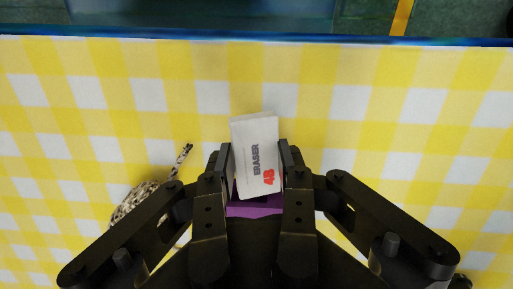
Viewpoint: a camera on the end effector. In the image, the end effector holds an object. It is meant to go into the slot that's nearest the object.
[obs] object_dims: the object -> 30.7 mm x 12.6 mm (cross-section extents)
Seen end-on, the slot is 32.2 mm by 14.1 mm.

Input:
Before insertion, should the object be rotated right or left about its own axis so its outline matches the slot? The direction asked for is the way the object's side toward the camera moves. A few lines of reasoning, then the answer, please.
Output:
Across its leading end, its midline runs from (238, 195) to (278, 187)
Matched to the slot, that would run from (238, 191) to (279, 191)
So it's rolled about 19° right
Answer: Left

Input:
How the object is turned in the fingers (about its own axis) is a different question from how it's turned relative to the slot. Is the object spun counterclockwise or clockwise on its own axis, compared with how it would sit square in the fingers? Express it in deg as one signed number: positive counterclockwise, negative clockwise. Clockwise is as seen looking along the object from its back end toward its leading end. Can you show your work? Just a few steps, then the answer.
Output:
Across its leading end, its midline runs from (238, 195) to (278, 187)
Square in the fingers, that would run from (238, 193) to (279, 190)
So it's rolled about 13° counterclockwise
Answer: 13

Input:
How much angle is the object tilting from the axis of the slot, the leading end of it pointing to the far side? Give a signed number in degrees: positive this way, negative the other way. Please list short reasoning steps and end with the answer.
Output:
If it were straight, the object would be seen about 30° from end-on
It's seen about 53° from end-on
Its back end leans 53 - 30 = 23° to the far side, so its leading end points to the near side
Answer: -23

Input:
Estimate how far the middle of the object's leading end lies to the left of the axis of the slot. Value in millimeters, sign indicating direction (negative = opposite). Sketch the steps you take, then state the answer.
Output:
Leading end at (258, 191), slot at (246, 193)
Gap along the axis ≈ 5.5 mm
Pushed straight in, it lands at (259, 195)
Its miss has a component of 12.4 px right
Scale that way ≈ 1.31 px/mm
Offset = 12.4 / 1.31 = 9.5 mm
Answer: -9.5

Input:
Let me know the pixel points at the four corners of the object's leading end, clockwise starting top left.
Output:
(237, 190), (276, 182), (281, 192), (240, 201)

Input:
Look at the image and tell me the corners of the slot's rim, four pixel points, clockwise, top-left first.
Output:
(227, 184), (268, 186), (267, 202), (224, 201)

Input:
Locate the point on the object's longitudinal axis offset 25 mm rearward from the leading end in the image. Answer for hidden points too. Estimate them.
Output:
(256, 162)

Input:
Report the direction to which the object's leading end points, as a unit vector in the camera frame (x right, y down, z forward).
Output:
[0.07, 0.89, 0.44]

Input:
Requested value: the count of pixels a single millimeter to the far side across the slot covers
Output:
1.2

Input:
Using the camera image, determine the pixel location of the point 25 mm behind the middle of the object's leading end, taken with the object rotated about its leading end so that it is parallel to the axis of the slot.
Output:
(257, 172)

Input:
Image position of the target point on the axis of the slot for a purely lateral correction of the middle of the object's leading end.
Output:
(245, 189)
